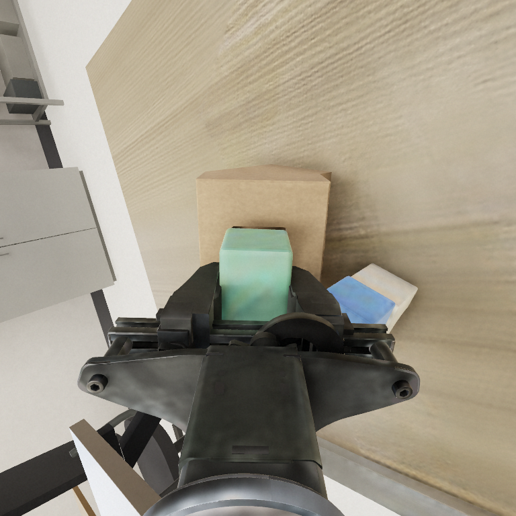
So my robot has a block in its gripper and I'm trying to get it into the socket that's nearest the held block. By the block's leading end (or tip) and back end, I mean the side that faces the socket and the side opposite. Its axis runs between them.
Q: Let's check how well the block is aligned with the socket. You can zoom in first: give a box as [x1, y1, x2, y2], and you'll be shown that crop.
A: [190, 180, 370, 360]
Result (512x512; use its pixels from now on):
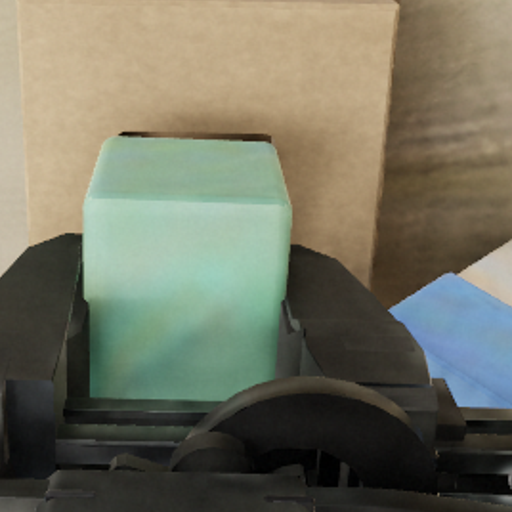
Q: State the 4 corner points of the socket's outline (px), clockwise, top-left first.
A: x=114, y=130, x=277, y=134, x=262, y=407, x=117, y=404
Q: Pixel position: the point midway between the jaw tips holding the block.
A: x=183, y=295
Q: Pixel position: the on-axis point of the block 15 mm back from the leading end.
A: x=183, y=334
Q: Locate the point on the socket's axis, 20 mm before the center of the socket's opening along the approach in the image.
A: x=192, y=326
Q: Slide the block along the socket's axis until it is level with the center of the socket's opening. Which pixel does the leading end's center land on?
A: x=185, y=258
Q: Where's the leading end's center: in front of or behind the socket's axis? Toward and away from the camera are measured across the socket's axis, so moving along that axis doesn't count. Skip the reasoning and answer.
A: In front
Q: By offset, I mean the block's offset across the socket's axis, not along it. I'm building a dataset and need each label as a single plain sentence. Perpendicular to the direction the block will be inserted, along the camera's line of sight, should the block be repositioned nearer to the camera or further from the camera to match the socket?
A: It should be repositioned further from the camera.
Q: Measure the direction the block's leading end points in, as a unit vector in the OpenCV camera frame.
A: [0.01, -0.37, 0.93]
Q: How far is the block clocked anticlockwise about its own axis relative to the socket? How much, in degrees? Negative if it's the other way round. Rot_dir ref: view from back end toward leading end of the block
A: -1
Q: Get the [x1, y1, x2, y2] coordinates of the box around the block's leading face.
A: [102, 133, 278, 433]
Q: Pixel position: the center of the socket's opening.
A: x=192, y=278
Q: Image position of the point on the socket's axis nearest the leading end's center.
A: x=192, y=314
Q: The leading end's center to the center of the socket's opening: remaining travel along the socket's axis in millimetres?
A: 15.4 mm
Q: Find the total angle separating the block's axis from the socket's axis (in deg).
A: 0
